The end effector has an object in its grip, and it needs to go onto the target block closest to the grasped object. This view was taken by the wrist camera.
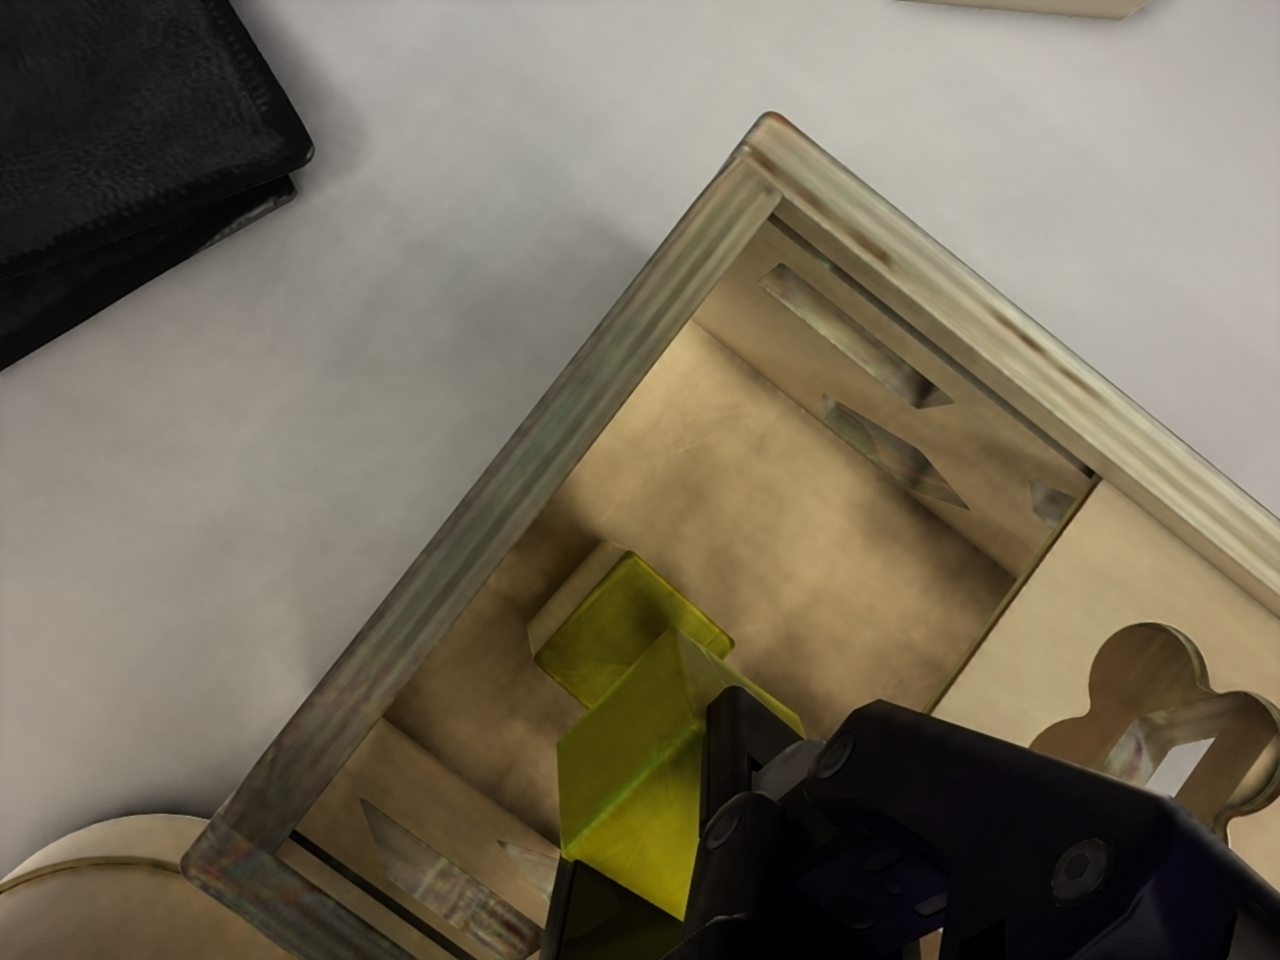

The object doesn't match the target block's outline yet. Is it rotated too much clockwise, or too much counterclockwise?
It's rotated too much counterclockwise.
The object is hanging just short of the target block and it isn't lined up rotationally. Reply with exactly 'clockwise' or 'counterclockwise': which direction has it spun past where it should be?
counterclockwise
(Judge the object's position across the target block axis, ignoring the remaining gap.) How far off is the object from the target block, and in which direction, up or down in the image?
7.7 mm down
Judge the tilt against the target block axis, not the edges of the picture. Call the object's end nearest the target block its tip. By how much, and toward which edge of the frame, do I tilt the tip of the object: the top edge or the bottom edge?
25° toward the bottom edge
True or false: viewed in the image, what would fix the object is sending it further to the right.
False
